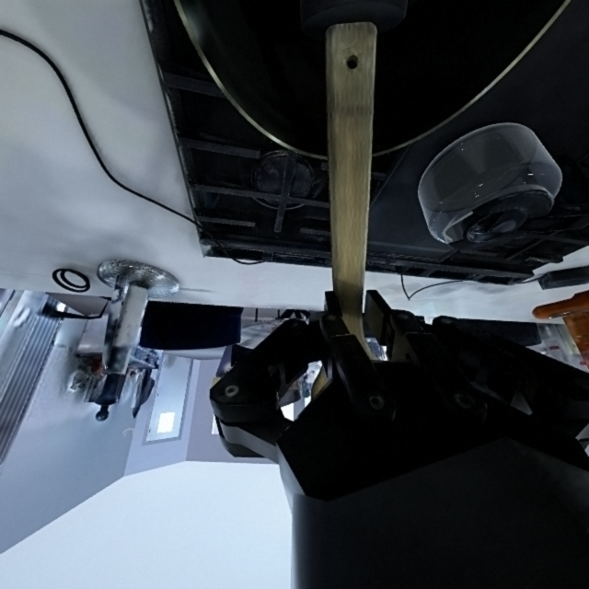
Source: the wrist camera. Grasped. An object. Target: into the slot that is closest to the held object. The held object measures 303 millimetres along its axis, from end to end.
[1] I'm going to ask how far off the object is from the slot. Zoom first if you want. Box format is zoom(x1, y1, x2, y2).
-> zoom(210, 0, 480, 270)
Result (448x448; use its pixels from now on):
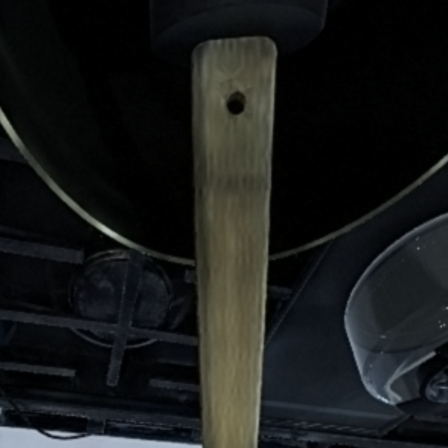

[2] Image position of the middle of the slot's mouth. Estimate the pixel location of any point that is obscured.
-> (233, 41)

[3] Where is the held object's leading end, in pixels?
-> (233, 43)

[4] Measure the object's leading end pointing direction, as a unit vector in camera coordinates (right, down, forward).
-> [-0.06, -0.98, -0.21]

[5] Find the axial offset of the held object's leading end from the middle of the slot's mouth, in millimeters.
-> 3

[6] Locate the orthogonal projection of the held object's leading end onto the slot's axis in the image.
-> (233, 55)

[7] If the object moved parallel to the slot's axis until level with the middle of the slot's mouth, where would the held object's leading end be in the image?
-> (234, 28)

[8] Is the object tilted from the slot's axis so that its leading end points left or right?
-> Left

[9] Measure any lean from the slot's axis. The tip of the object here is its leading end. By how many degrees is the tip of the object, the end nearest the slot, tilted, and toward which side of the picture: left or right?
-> 5° to the left

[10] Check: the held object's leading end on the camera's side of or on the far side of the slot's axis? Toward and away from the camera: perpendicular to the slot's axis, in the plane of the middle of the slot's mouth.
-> Camera's side

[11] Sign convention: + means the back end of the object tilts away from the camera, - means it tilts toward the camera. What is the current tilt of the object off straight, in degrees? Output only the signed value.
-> -22

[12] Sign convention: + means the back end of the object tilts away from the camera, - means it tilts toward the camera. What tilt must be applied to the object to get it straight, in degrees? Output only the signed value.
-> +22
